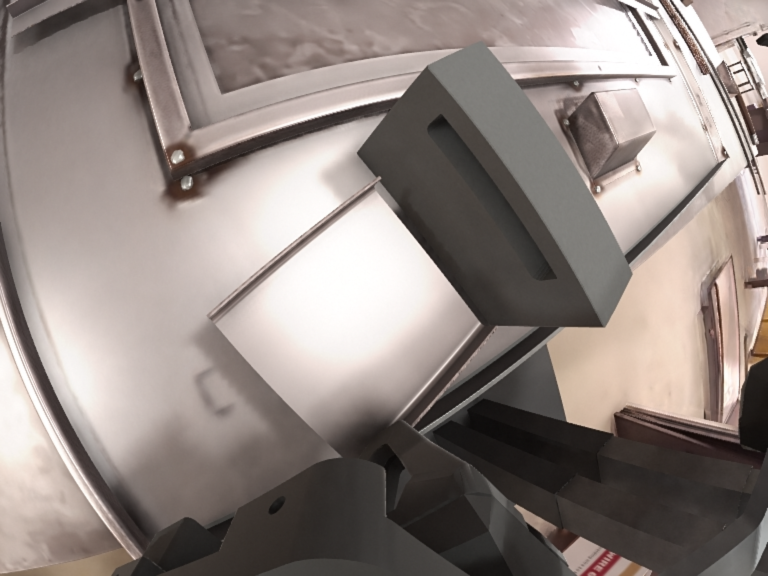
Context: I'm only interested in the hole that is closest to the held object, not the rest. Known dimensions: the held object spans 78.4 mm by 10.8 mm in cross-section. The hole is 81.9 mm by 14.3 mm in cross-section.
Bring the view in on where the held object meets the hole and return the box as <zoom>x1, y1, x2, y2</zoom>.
<zoom>280, 10, 680, 410</zoom>
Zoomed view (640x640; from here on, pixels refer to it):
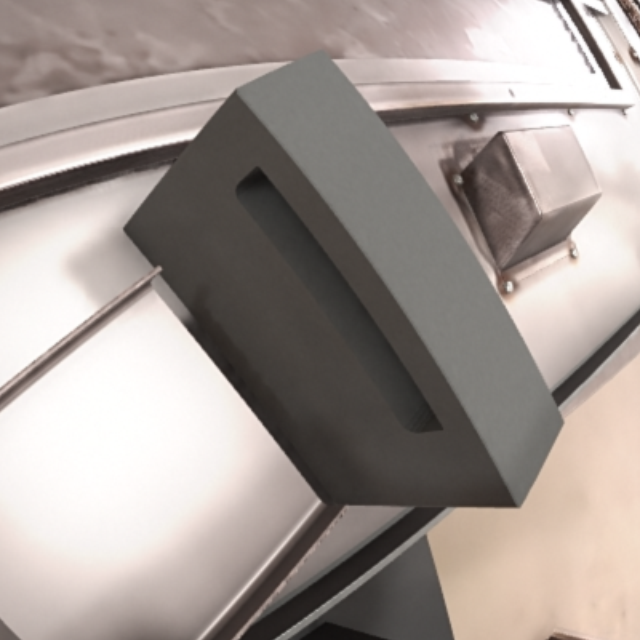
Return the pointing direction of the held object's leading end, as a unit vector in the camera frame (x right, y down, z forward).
[0.68, -0.64, 0.36]
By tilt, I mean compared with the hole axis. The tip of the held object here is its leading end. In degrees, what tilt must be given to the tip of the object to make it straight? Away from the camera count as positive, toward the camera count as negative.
-3°
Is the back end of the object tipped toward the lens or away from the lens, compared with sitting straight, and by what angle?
Toward the lens, 3°
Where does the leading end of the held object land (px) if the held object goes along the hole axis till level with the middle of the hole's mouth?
(314, 331)
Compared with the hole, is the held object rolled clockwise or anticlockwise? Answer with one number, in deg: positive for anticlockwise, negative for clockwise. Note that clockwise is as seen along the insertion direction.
2
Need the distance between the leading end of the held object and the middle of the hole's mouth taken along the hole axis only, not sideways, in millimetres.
28.4
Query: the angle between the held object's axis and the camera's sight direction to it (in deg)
60
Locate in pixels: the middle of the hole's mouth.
(343, 308)
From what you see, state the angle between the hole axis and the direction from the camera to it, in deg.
50
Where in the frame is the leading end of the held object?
(249, 395)
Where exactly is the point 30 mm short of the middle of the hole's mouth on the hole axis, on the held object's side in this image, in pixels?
(271, 379)
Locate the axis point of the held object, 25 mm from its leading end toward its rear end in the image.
(183, 459)
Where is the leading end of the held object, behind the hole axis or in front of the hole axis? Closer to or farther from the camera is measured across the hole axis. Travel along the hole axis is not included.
behind
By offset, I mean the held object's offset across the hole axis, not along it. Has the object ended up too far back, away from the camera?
Yes
